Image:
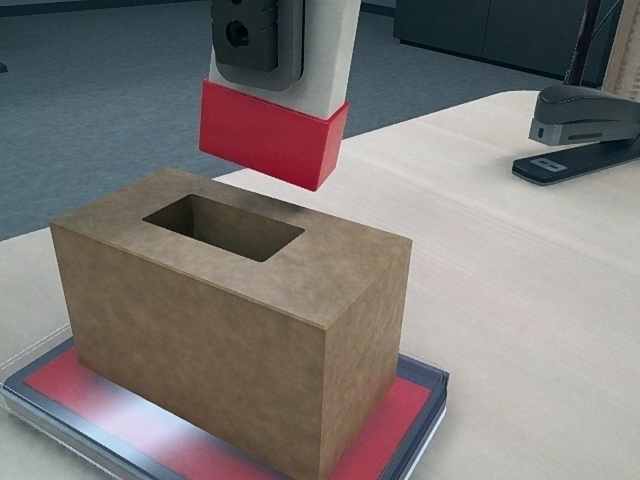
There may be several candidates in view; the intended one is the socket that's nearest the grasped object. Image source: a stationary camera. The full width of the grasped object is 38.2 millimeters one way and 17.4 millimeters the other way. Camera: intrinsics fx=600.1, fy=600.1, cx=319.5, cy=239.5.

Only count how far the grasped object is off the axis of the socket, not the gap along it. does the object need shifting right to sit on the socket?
no
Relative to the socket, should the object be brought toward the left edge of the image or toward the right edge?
It should be brought toward the left edge.
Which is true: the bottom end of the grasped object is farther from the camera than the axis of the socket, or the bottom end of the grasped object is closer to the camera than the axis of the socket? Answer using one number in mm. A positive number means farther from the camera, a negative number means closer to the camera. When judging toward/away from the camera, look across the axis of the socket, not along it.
+18.6
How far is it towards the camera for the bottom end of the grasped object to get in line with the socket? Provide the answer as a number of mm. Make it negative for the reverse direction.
+18.6
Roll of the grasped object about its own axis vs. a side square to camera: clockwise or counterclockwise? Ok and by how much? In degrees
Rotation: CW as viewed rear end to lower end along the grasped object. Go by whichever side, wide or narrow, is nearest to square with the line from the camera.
22 degrees clockwise
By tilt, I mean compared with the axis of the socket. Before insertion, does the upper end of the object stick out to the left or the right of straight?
right
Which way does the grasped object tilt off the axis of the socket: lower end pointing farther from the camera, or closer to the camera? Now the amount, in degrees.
8 degrees farther
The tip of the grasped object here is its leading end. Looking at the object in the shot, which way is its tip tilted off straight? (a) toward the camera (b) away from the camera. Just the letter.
b
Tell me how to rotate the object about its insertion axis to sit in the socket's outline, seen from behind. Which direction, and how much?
Clockwise, 10 degrees
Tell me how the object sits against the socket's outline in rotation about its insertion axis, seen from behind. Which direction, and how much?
Counterclockwise, 10 degrees
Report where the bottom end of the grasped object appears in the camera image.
(267, 159)
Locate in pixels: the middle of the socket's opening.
(223, 224)
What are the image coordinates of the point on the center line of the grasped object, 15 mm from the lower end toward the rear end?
(274, 113)
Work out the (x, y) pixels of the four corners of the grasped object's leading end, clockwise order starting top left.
(197, 150), (225, 128), (336, 167), (315, 193)
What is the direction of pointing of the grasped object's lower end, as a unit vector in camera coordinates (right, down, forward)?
[-0.17, 0.79, 0.59]
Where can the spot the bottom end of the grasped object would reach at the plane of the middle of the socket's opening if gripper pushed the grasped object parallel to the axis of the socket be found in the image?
(268, 195)
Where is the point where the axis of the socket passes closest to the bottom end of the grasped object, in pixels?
(221, 185)
